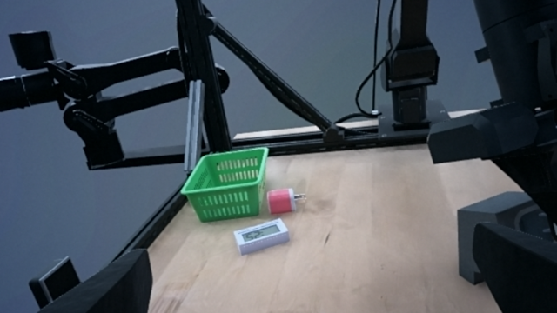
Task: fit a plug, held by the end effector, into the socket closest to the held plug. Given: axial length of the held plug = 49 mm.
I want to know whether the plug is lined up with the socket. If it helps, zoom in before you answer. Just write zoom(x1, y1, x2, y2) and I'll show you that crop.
zoom(437, 160, 557, 280)
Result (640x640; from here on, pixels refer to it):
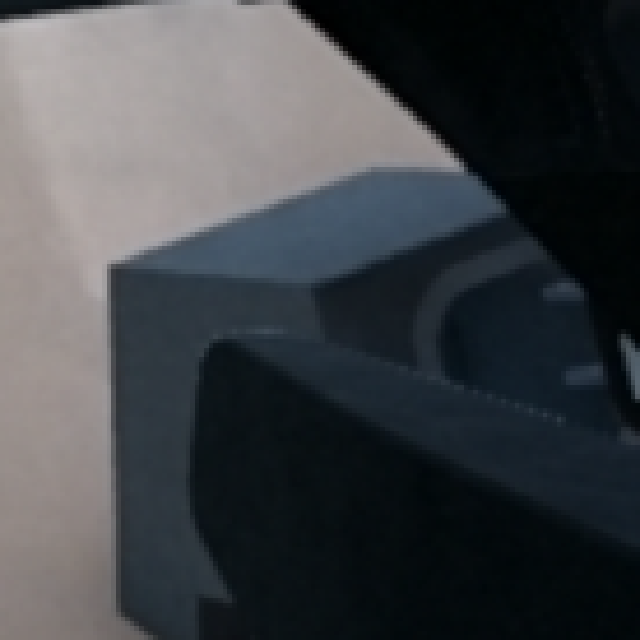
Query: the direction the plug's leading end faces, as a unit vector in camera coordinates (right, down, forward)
[-0.31, 0.14, 0.94]
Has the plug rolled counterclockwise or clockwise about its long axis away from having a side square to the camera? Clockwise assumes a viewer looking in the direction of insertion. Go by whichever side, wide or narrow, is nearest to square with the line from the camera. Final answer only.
counterclockwise
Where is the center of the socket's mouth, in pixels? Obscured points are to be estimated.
x=532, y=375
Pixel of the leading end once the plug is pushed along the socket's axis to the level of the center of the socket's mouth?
x=523, y=328
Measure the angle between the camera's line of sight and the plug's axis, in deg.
49
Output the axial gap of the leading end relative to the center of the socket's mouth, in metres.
0.0071
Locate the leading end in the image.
x=562, y=332
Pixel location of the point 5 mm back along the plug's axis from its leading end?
x=592, y=332
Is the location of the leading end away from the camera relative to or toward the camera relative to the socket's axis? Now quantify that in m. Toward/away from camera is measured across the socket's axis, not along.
0.0024 m toward
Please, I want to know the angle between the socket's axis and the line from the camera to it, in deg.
46
